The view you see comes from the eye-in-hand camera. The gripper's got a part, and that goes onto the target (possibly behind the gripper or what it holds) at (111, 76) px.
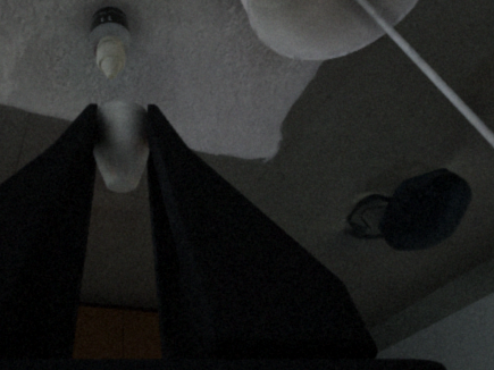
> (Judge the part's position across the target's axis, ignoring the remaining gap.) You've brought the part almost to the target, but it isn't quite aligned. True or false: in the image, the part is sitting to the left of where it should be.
False

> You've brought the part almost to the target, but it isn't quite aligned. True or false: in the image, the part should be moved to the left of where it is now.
True

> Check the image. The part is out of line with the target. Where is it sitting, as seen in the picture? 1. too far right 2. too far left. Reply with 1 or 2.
1

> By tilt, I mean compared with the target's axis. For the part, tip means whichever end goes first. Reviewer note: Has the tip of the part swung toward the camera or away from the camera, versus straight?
The tip has swung 13° toward the camera.

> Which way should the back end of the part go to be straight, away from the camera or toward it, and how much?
Toward the camera, 13 degrees.
